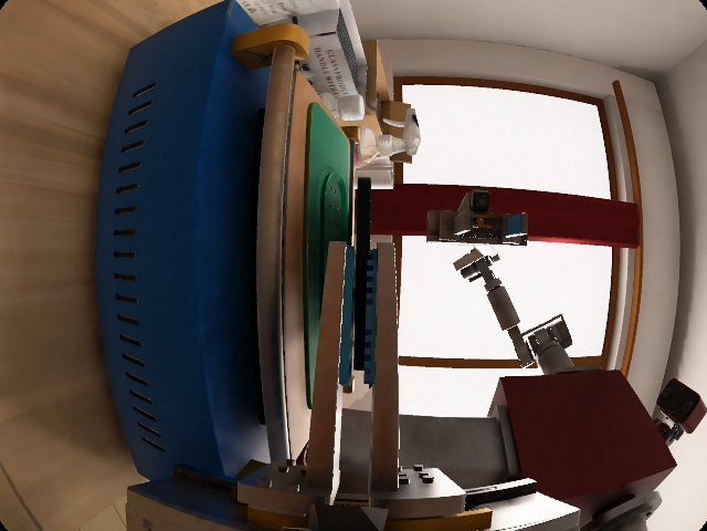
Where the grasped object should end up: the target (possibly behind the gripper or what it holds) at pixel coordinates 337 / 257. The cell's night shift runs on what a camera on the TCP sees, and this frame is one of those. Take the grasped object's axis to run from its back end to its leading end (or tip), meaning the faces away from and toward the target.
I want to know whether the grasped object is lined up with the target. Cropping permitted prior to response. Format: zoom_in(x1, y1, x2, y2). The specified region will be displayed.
zoom_in(180, 150, 490, 460)
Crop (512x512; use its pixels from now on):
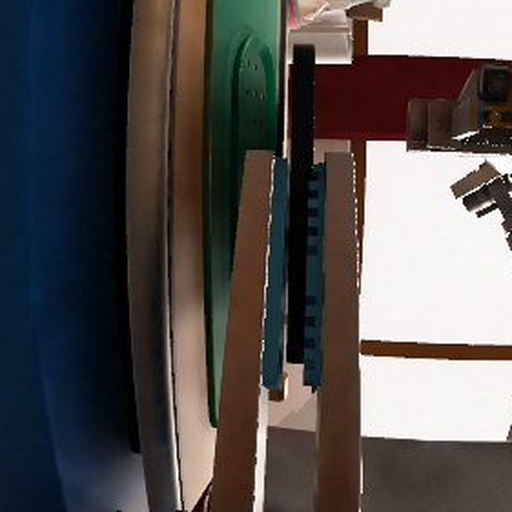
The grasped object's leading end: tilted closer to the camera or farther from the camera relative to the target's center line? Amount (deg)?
Closer, 9°
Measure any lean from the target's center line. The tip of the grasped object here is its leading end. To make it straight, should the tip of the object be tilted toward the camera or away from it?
The tip should be tilted 9° away from the camera.
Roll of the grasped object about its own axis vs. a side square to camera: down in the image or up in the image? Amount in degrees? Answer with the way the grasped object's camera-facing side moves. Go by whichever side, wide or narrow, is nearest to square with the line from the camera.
Down, 6°
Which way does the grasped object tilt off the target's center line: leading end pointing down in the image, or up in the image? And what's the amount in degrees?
Down, 1°
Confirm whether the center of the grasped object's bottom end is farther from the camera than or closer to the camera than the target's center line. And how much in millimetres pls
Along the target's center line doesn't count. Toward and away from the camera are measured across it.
Can't tell exactly from this view: probably between 2 mm closer and 10 mm farther. I'd look again from closer, or from another side.
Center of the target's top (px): [258, 177]
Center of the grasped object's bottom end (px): [298, 177]
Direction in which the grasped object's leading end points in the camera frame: [-1.00, -0.03, 0.05]
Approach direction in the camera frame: [-0.98, -0.04, 0.21]
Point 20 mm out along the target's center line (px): [311, 178]
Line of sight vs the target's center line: 75°
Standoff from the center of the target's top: 14 mm
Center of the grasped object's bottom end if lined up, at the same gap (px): [296, 178]
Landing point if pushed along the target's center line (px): [261, 176]
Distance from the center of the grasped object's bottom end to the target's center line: 3 mm
